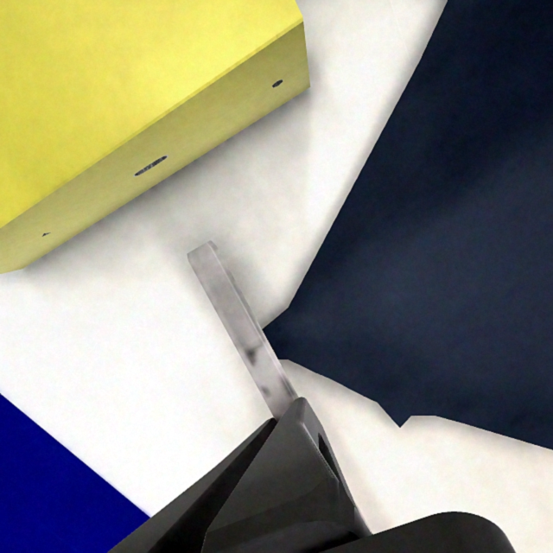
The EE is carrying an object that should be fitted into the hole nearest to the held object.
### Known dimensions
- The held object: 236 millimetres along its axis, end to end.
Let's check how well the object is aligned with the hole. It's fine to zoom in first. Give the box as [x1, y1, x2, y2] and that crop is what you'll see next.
[30, 110, 330, 410]
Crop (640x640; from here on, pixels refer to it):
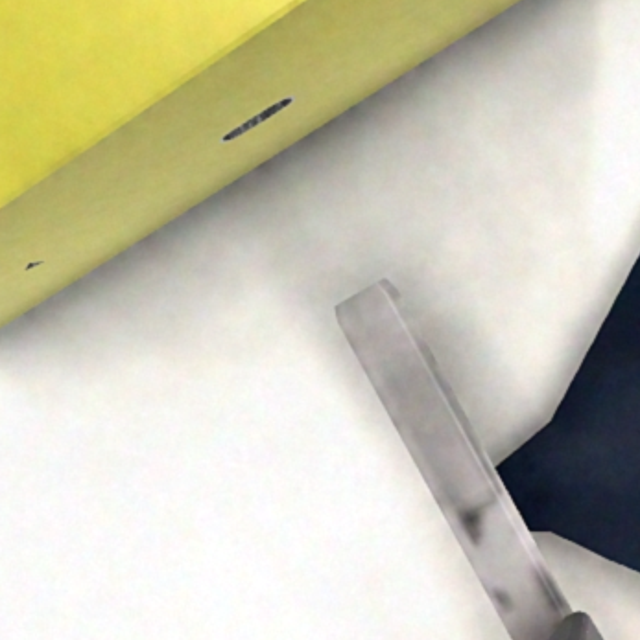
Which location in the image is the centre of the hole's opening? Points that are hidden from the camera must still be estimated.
(257, 119)
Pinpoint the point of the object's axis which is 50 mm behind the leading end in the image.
(506, 562)
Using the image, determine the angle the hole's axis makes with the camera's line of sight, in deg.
73°
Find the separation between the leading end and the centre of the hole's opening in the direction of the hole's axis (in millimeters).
31.6 mm
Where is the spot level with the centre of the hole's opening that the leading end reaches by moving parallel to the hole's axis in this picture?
(256, 113)
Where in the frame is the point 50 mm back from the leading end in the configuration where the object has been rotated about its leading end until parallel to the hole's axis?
(508, 550)
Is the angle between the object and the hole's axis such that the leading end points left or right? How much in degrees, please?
right, 1°
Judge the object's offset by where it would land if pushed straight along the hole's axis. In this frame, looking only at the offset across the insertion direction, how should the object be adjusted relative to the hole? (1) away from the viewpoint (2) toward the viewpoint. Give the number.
1
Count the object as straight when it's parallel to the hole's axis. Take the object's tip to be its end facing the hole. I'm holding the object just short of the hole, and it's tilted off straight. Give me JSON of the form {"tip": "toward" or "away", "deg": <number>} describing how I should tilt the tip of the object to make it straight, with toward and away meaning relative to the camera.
{"tip": "toward", "deg": 5}
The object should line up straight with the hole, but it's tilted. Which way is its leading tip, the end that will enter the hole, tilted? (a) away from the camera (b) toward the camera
a
